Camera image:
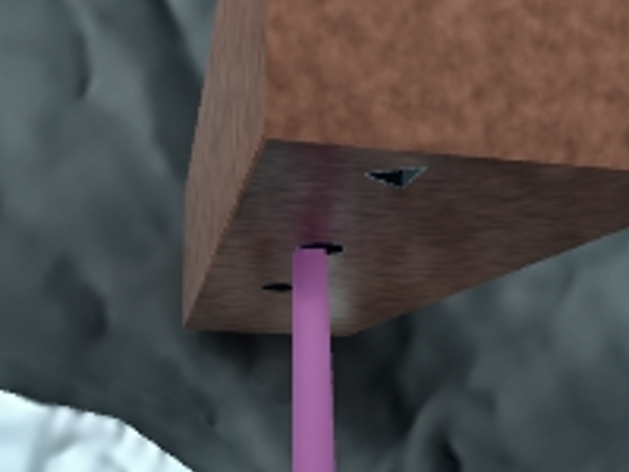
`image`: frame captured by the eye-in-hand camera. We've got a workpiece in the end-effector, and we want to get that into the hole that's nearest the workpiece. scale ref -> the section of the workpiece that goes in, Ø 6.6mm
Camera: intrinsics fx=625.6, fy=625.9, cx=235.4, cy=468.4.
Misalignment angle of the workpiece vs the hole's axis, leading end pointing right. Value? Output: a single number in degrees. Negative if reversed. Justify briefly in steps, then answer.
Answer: Leading end at (309, 251)
30 mm back along its center line: (313, 442)
If it were straight, that would be at (303, 443)
The difference has a component of 9.7 px right
At about 6.24 px/mm, that's 9.7 / 6.24 = 1.6 mm
Its back end leans asin(1.6 / 30) = 3° that way, so its leading end points left
Answer: -3
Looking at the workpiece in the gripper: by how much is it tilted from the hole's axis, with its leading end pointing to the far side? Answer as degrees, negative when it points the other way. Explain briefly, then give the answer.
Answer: If it were straight, the workpiece would be seen about 76° from end-on
It's seen about 80° from end-on
Its back end leans 80 - 76 = 4° to the far side, so its leading end points to the near side
Answer: -4
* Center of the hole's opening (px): (320, 249)
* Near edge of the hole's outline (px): (320, 243)
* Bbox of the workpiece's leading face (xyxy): [292, 247, 327, 254]
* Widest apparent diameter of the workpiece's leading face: 35 px
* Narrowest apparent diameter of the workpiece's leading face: 6 px
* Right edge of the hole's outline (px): (343, 249)
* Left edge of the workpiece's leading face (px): (292, 252)
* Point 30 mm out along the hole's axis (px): (314, 438)
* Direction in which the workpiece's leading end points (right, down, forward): [-0.04, -0.99, -0.15]
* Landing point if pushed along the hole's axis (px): (309, 245)
